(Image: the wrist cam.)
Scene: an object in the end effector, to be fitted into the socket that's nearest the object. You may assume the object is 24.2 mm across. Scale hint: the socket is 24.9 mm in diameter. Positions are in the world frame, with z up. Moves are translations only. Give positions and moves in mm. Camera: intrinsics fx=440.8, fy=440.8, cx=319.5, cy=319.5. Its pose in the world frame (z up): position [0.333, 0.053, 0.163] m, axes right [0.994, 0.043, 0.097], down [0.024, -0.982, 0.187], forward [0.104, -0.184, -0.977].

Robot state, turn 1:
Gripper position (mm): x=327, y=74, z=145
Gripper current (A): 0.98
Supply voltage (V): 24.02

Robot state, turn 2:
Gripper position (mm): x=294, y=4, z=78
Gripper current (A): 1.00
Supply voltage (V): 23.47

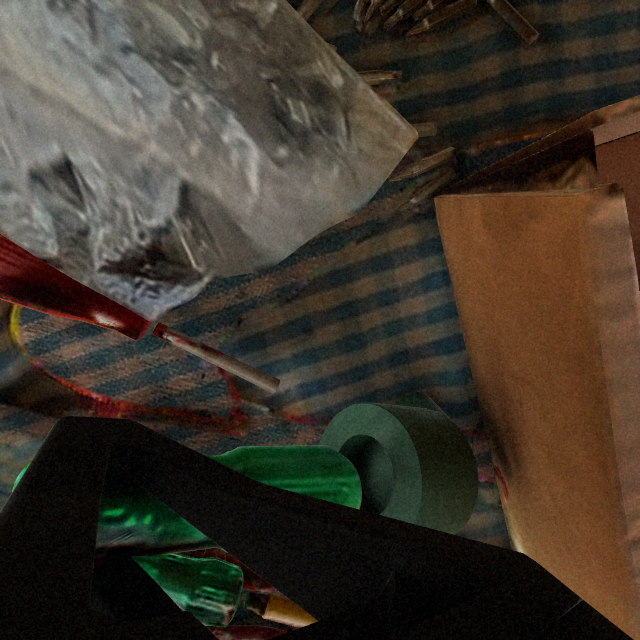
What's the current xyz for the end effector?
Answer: x=294, y=4, z=78
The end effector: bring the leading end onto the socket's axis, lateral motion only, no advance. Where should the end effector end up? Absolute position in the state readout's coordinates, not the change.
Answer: x=291, y=5, z=73
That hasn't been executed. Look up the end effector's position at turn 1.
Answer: x=327, y=74, z=145
